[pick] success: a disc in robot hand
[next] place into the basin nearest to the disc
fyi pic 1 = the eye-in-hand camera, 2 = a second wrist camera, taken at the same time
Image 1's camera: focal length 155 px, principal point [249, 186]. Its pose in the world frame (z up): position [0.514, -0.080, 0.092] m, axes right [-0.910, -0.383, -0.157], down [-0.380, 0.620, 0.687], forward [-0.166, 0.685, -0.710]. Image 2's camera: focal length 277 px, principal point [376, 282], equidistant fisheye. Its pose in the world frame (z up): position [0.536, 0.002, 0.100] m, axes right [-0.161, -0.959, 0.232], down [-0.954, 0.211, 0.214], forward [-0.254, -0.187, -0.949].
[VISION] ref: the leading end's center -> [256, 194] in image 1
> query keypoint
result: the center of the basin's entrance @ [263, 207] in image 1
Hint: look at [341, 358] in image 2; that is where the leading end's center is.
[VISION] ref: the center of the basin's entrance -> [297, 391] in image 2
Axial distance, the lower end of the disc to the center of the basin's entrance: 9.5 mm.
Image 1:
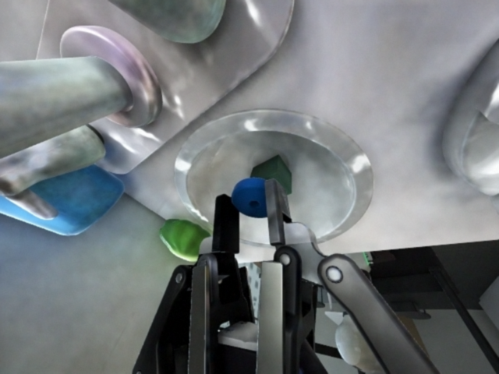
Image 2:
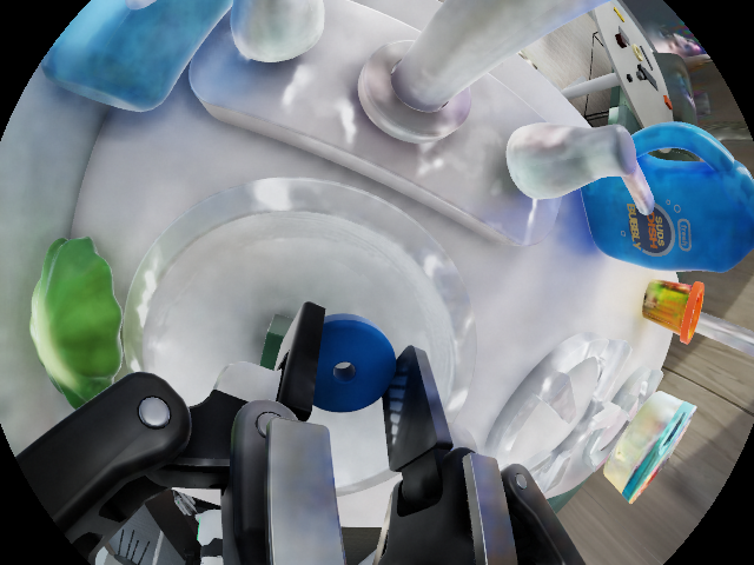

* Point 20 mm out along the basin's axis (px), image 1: [261, 226]
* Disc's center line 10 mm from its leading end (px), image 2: [344, 372]
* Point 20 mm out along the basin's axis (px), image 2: [296, 422]
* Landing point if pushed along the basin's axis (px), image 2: [338, 347]
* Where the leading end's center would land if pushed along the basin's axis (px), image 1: [258, 185]
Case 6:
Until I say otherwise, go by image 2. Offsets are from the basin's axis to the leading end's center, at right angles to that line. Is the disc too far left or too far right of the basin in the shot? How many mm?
Right, 18 mm
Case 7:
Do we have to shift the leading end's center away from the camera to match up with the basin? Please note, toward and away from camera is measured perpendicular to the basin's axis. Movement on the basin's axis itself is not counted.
Yes
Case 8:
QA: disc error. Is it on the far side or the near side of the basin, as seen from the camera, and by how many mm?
Near side, 19 mm
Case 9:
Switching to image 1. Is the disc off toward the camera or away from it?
toward
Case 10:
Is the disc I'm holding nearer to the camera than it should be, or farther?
It's nearer than it should be.
